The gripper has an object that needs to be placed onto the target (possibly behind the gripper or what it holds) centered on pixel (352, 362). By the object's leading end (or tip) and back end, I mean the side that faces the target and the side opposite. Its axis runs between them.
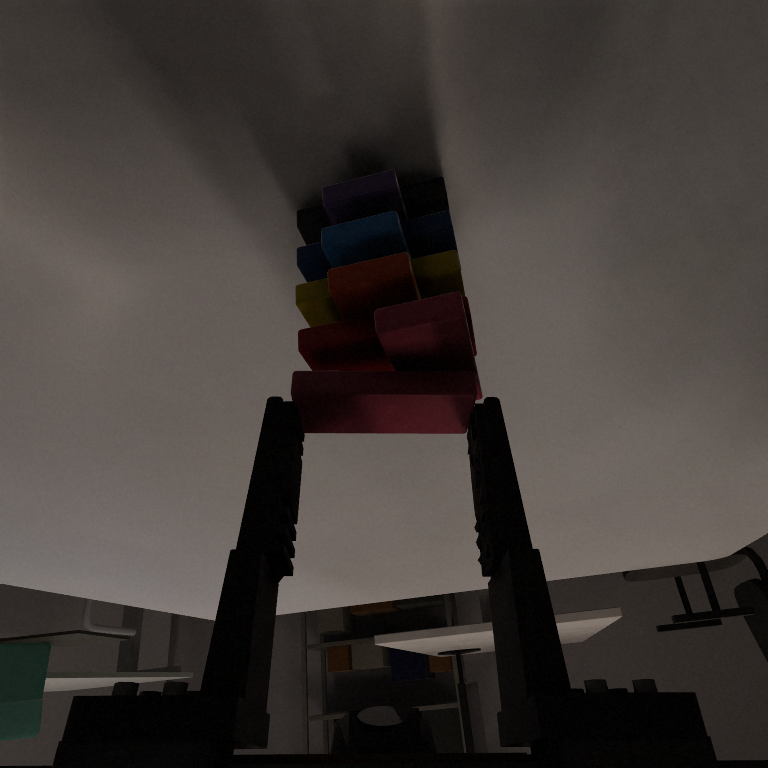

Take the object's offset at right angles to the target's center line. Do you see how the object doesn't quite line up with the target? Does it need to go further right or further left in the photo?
It needs to go further left.

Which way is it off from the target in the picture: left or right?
Right

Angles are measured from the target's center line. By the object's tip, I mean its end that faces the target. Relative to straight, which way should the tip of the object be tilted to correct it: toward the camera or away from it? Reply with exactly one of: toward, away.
toward

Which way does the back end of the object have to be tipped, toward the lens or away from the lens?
Away from the lens

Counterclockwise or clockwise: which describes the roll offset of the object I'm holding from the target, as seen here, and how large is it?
Clockwise, 14°.

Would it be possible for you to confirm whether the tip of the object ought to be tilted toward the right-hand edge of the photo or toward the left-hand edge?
It ought to be tilted toward the left-hand edge.

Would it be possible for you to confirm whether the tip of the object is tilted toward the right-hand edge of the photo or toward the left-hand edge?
It is tilted toward the right-hand edge.

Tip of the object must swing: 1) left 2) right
1
